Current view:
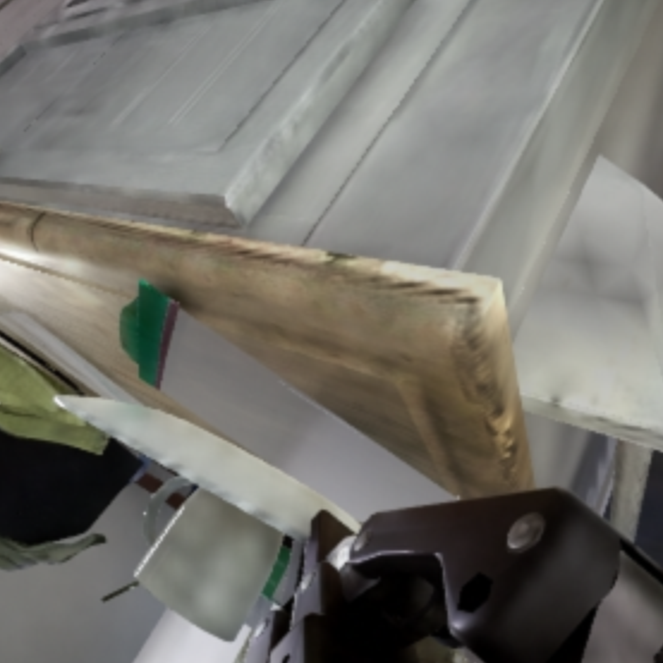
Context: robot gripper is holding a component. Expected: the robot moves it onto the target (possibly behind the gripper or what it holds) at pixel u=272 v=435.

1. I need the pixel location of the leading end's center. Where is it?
(252, 464)

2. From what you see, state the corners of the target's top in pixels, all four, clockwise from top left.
(109, 260), (546, 560), (353, 521), (122, 366)

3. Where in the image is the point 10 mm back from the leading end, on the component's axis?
(241, 485)

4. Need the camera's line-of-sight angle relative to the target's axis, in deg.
79

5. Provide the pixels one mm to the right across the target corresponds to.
2.1

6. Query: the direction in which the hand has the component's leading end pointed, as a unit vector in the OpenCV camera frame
[0.47, -0.84, 0.28]

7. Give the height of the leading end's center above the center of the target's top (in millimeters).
18

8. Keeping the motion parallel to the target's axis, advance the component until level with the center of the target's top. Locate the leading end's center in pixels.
(273, 430)

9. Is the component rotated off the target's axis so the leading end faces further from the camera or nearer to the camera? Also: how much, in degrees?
4° nearer

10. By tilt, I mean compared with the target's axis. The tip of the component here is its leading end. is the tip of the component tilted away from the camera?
no

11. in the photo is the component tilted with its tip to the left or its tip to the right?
left

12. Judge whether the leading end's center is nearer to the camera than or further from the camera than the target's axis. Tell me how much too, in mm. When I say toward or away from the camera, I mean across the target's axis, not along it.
Unclear from this view: somewhere between 19 mm nearer and 5 mm further. A closer look or another angle would help.
